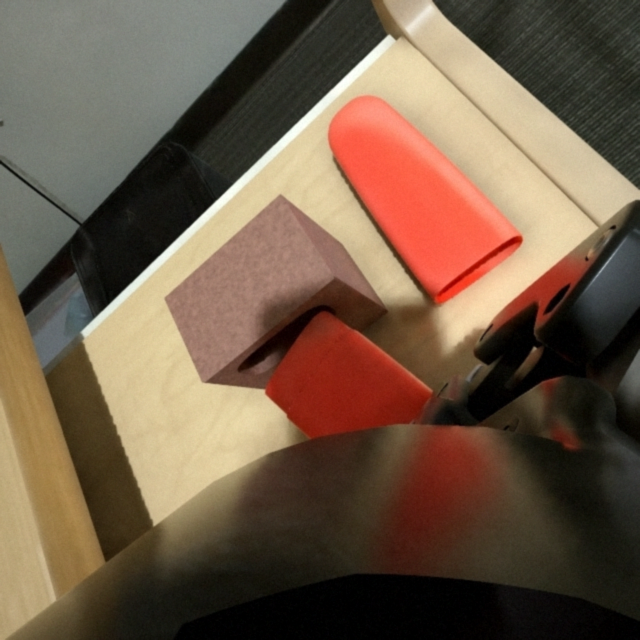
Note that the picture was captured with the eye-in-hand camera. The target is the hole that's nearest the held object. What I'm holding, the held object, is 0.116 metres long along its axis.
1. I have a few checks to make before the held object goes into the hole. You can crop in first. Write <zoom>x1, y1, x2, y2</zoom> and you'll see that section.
<zoom>210, 240, 470, 500</zoom>
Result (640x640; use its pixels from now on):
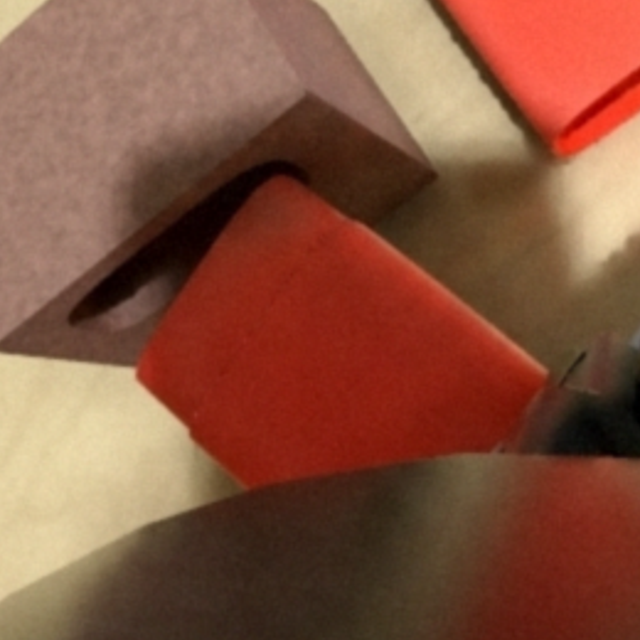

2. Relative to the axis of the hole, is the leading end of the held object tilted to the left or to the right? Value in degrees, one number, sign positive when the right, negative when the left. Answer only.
-18

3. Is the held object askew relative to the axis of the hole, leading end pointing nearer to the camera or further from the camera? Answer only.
Further
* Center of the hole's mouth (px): (189, 250)
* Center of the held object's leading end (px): (217, 279)
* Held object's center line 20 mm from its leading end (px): (308, 357)
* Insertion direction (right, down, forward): [-0.48, -0.78, 0.41]
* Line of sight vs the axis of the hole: 66°
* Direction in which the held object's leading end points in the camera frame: [-0.72, -0.56, 0.41]
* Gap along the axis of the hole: 6.8 mm
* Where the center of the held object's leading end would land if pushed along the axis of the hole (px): (197, 245)
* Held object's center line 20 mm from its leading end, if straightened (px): (276, 385)
